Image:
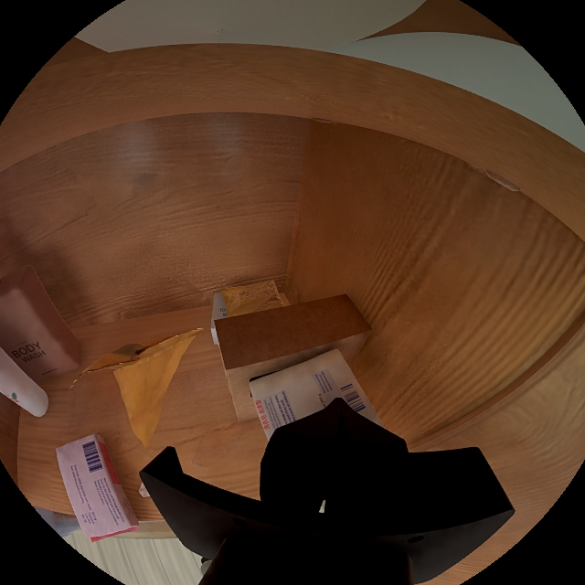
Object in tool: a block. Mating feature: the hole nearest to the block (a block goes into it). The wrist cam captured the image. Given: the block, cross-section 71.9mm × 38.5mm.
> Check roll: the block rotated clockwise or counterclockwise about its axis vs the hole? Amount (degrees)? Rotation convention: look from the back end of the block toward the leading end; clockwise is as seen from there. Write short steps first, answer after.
Across its leading end, its midline runs from [253, 390] to [334, 357]
Matched to the hole, that would run from [252, 385] to [333, 362]
So it's rolled about 13° counterclockwise
Final answer: 13° counterclockwise
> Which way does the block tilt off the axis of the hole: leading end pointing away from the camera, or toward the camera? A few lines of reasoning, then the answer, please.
If it were straight, the block would be seen about 68° from end-on
It's seen about 66° from end-on
Its back end leans 68 - 66 = 2° toward the camera, so its leading end points away from the camera
Final answer: away
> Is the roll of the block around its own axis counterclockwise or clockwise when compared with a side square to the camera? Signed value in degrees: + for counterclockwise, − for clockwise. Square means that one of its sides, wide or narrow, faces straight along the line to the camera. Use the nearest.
-5
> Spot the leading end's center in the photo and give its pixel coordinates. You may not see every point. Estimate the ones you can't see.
[295, 374]
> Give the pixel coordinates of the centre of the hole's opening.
[292, 377]
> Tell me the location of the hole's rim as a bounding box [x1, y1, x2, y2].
[249, 352, 337, 398]
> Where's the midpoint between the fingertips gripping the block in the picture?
[337, 406]
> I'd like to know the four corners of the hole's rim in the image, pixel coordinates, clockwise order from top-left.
[249, 378], [337, 352], [325, 374], [250, 398]
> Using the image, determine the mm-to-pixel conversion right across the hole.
1.2
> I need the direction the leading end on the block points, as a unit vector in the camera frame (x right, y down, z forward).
[-0.37, -0.64, 0.68]
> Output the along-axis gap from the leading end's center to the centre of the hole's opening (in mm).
2.9
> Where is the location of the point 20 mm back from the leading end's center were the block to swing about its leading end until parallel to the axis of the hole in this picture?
[305, 396]
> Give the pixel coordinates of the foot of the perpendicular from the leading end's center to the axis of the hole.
[294, 379]
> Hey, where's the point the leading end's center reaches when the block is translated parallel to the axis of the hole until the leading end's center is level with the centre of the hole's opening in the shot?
[293, 371]
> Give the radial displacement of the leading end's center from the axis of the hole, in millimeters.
10.5
